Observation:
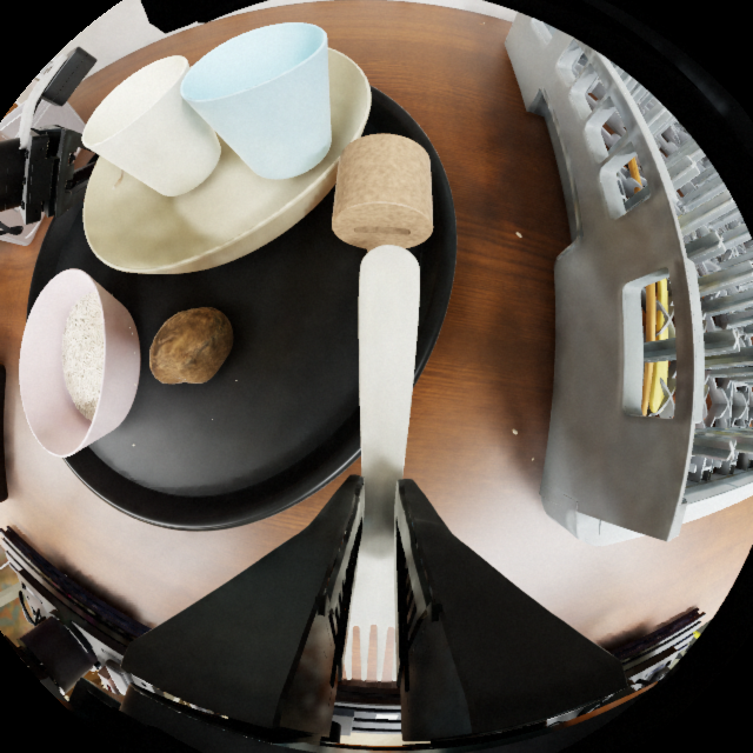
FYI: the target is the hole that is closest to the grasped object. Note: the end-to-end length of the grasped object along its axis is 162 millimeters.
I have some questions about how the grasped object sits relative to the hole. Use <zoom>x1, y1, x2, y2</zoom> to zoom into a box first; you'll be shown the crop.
<zoom>210, 150, 500, 440</zoom>
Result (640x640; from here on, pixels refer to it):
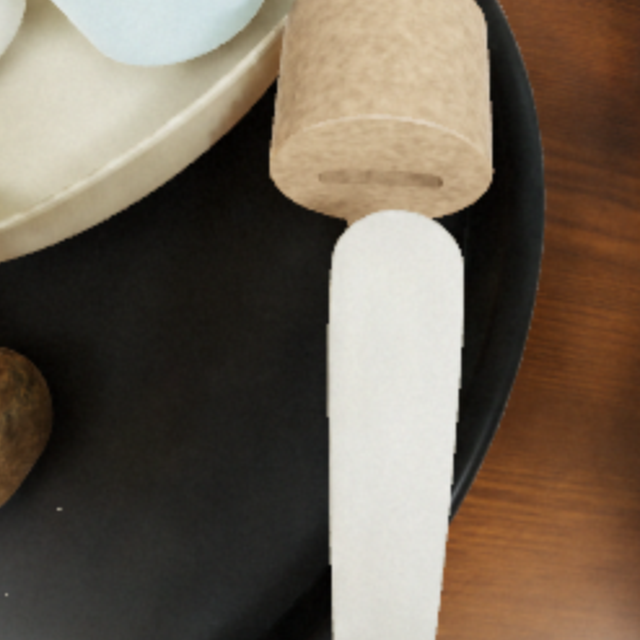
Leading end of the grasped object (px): x=399, y=212
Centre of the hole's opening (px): x=380, y=177
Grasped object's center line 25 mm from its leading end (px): x=395, y=337
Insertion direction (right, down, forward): [0.04, -1.00, 0.04]
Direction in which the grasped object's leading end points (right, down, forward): [0.05, -0.98, 0.21]
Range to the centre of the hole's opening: 13.5 cm
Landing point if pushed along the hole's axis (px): x=400, y=162
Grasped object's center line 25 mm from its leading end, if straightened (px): x=396, y=347
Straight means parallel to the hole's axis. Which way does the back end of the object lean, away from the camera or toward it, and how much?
Toward the camera, 10 degrees.
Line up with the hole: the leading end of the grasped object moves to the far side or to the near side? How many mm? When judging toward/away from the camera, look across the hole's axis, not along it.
Far side, 6 mm
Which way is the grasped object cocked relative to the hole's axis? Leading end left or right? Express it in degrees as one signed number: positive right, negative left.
+1
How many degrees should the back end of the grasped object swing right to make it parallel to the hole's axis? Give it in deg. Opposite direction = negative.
+1
